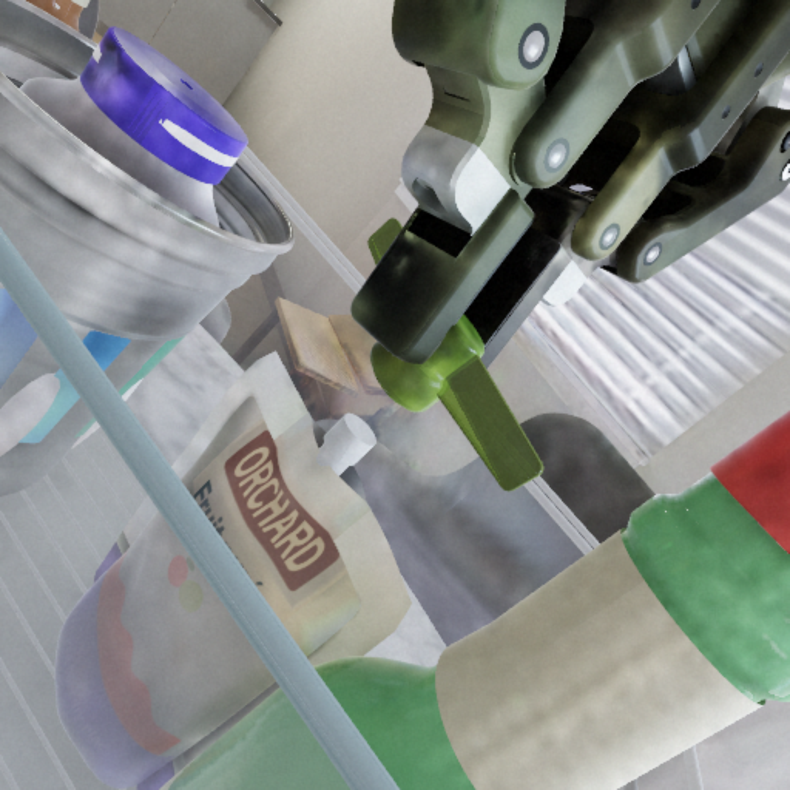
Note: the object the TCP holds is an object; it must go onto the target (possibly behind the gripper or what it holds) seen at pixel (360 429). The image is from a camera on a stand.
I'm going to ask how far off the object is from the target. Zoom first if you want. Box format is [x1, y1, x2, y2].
[260, 260, 510, 510]
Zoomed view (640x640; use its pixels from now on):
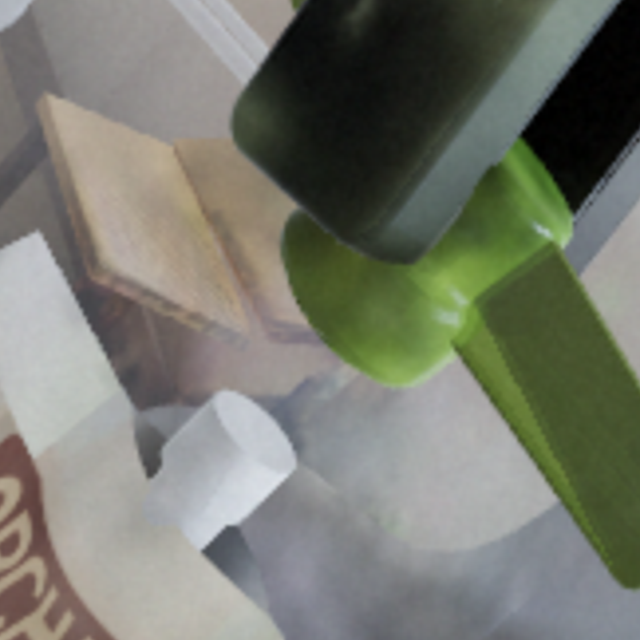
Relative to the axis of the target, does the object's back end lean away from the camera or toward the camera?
toward
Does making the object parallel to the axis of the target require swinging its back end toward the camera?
no
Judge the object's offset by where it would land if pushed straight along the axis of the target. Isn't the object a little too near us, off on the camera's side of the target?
Yes
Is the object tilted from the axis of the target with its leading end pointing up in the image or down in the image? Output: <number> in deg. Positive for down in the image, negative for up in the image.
-7
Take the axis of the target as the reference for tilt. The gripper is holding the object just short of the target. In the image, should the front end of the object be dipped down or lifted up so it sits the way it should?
down
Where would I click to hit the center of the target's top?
(256, 431)
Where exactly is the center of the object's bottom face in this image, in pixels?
(337, 312)
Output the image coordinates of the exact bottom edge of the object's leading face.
(399, 391)
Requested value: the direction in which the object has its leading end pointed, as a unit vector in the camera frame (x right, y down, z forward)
[-0.74, 0.55, 0.39]
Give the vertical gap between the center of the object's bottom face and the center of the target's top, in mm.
14.3 mm
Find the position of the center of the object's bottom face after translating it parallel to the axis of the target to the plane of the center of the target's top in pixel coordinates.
(227, 421)
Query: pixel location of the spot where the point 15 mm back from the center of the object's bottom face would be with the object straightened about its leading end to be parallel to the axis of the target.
(461, 188)
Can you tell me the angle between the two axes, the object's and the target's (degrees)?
9 degrees
